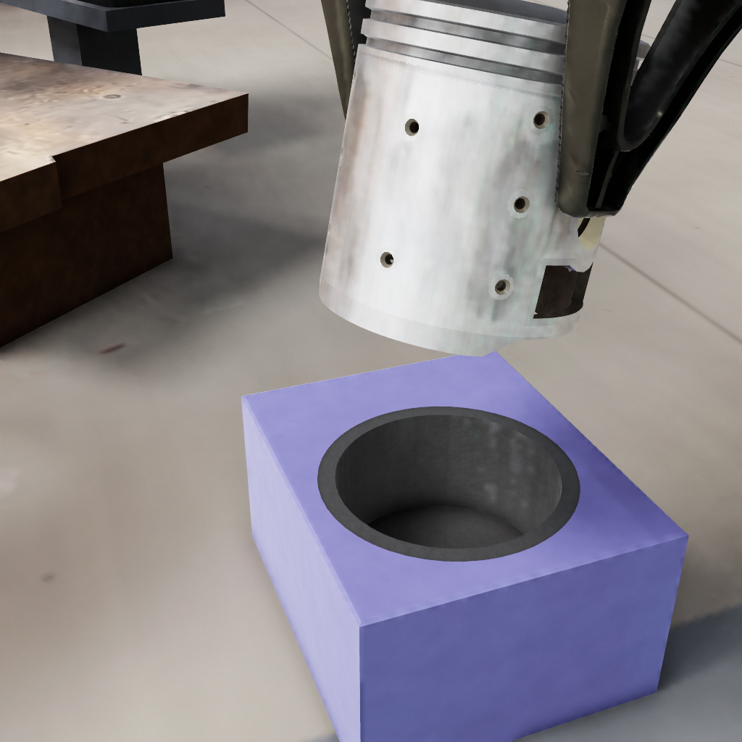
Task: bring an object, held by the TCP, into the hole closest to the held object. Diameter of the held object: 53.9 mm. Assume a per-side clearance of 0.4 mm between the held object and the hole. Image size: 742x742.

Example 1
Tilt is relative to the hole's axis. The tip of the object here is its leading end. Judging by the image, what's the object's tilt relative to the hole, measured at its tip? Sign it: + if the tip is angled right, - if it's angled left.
-9°

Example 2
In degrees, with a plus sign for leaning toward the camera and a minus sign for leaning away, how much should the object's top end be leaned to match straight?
+10°

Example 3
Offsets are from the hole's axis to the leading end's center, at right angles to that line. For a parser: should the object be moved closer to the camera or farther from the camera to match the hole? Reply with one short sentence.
It should be moved farther from the camera.

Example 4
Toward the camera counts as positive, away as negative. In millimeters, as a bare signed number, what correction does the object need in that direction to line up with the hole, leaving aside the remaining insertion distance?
-10

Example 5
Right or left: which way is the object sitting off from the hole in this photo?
left

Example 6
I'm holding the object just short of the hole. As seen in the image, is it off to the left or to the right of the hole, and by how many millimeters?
To the left, 2 mm
